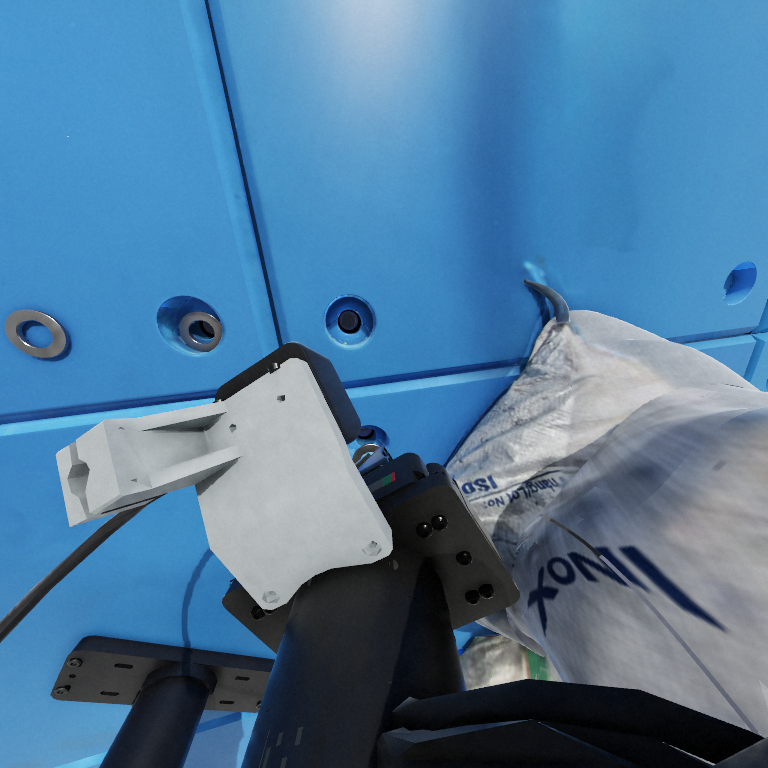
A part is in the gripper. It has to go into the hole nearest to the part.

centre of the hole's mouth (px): (367, 445)
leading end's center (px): (370, 460)
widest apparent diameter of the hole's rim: 44 px
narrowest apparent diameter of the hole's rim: 39 px
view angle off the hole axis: 31°
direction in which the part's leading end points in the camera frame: [-0.09, -0.11, 0.99]
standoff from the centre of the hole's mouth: 21.7 mm
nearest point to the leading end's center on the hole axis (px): (370, 459)
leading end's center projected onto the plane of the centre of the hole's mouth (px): (367, 446)

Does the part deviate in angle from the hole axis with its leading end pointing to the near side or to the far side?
far side
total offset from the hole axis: 1.7 mm
